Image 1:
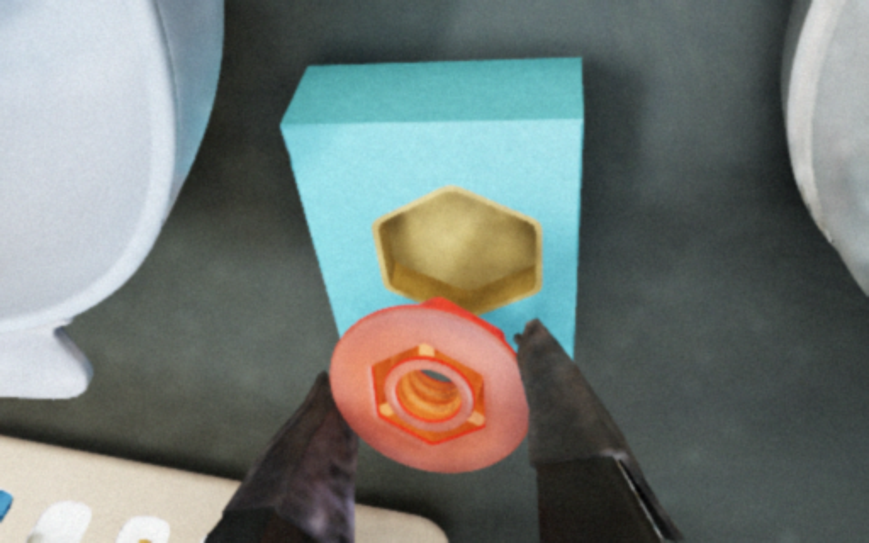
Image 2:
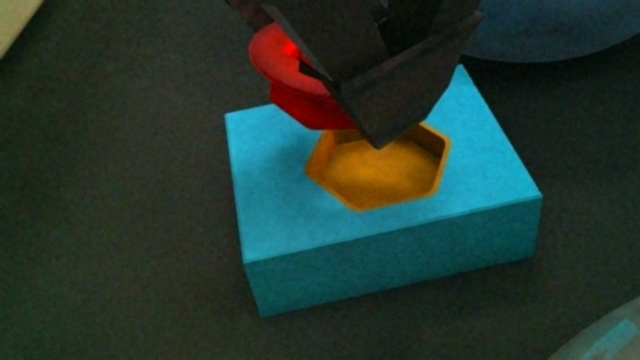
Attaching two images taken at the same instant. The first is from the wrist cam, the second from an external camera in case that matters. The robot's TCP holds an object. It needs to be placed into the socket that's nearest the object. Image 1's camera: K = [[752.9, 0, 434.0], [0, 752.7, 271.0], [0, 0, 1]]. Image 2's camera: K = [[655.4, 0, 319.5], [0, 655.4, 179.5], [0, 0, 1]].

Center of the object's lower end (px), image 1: (443, 356)
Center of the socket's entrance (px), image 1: (458, 257)
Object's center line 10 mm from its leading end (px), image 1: (431, 389)
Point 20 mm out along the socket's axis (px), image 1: (447, 334)
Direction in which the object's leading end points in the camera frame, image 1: [0.22, -0.50, 0.84]
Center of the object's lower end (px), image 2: (330, 100)
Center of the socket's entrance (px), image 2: (377, 155)
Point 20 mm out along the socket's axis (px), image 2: (372, 88)
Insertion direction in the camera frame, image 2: [0.12, 0.71, 0.70]
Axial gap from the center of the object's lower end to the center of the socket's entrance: 17.5 mm
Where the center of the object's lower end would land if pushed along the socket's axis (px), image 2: (338, 158)
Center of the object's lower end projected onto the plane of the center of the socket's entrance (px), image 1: (452, 290)

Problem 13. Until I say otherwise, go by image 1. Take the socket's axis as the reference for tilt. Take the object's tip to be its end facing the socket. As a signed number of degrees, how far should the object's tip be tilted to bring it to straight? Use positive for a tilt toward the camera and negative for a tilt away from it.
+13°

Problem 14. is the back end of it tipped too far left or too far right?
left

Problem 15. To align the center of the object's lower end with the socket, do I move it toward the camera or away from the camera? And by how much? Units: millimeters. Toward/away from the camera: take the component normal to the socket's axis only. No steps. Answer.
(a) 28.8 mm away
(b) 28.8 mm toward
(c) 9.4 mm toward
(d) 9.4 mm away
c

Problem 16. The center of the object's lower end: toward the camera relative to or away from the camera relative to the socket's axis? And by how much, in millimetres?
Away, 9.4 mm

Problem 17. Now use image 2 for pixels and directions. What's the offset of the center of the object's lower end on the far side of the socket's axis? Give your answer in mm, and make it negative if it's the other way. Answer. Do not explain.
0.6
